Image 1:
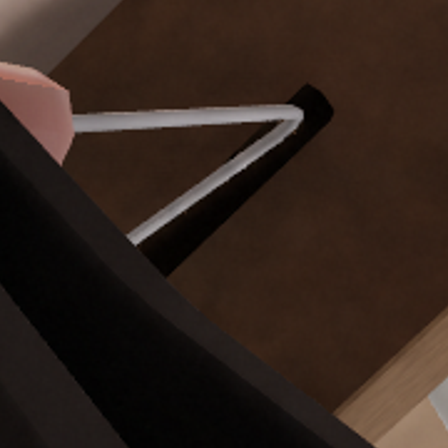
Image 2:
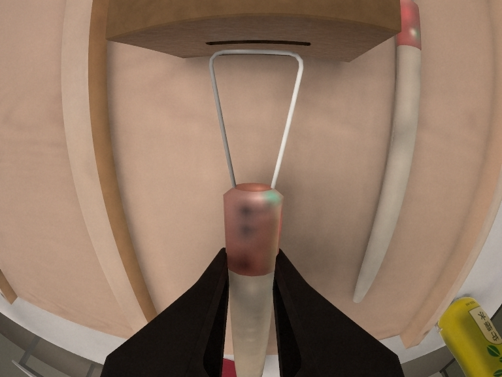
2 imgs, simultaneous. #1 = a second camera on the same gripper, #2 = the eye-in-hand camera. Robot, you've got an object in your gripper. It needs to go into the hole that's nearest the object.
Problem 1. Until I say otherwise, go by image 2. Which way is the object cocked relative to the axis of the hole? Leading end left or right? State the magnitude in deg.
left, 1°
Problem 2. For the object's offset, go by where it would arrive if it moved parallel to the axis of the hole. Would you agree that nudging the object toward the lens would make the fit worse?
No
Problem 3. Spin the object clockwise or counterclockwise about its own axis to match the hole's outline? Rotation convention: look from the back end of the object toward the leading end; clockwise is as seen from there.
counterclockwise
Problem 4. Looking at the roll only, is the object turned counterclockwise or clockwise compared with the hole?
clockwise
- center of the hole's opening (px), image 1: (210, 205)
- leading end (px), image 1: (198, 194)
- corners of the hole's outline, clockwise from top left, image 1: (85, 295), (310, 79), (339, 112), (112, 329)
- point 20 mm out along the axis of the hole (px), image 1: (139, 196)
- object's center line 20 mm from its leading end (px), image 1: (122, 187)
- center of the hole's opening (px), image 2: (257, 41)
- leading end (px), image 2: (256, 49)
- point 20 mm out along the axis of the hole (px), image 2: (254, 99)
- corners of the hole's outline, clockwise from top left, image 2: (203, 42), (311, 42), (310, 46), (208, 45)
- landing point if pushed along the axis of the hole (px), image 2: (256, 42)
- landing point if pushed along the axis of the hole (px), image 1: (206, 195)
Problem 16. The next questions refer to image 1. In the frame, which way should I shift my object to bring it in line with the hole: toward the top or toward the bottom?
bottom
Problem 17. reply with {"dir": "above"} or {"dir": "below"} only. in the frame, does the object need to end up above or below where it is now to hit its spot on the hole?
{"dir": "below"}
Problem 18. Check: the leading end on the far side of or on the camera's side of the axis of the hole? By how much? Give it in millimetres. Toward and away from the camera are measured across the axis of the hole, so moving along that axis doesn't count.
far side, 0.7 mm
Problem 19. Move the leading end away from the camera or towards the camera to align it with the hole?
towards
